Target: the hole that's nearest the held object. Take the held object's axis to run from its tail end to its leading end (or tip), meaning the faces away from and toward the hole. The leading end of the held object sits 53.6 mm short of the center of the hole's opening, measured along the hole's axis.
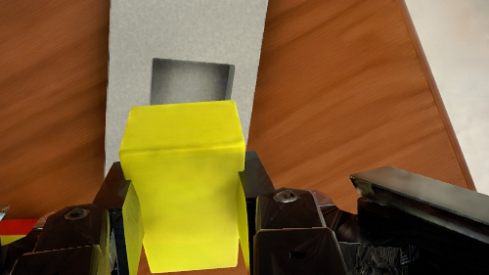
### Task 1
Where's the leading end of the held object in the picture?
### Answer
[189, 189]

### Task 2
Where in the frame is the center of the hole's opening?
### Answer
[186, 134]

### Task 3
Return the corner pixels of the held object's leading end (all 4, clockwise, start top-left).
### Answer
[130, 104], [235, 98], [239, 261], [150, 268]

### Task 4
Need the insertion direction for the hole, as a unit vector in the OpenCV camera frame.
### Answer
[-0.09, -0.34, 0.93]

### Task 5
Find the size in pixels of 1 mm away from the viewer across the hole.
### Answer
2.2

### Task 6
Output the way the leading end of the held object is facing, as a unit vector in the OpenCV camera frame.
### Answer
[-0.07, -0.40, 0.91]

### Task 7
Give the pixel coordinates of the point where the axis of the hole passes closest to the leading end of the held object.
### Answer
[189, 205]

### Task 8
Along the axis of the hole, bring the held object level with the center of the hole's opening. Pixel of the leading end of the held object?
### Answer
[186, 121]

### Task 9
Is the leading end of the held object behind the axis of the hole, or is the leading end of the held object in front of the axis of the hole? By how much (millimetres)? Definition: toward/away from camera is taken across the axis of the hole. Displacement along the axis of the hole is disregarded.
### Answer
in front, 6 mm

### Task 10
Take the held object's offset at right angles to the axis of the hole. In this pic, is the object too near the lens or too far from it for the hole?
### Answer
Too near

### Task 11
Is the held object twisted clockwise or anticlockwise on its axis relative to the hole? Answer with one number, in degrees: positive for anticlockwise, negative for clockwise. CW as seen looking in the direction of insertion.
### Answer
9

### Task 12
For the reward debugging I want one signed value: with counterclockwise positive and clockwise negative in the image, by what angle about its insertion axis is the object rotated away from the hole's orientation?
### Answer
9°

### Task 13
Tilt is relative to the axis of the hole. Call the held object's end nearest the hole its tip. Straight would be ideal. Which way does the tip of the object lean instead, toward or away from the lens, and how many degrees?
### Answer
Toward the lens, 4°

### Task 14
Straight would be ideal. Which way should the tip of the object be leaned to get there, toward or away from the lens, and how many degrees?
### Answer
Away from the lens, 4°

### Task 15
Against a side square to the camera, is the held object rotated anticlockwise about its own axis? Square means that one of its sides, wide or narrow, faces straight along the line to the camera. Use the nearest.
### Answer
yes

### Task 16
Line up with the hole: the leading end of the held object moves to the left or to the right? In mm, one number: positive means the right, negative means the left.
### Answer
0
